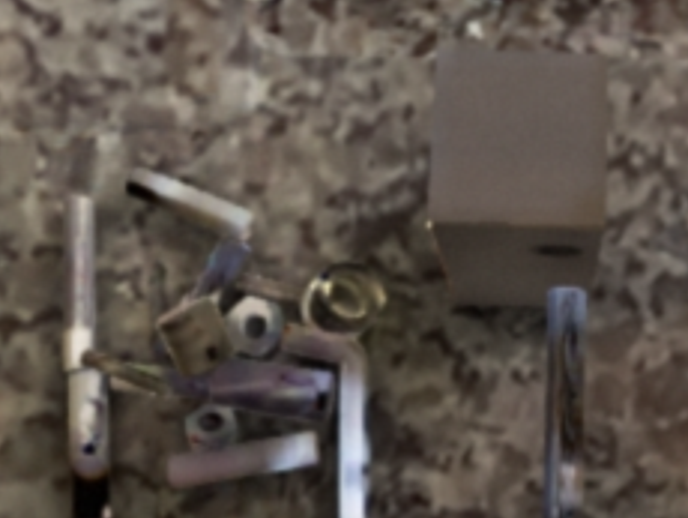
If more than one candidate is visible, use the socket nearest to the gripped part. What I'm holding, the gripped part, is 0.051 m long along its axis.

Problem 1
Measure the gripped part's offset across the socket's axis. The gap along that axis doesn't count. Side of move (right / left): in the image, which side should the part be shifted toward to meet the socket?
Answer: Left

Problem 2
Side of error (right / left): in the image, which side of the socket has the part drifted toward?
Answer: Right
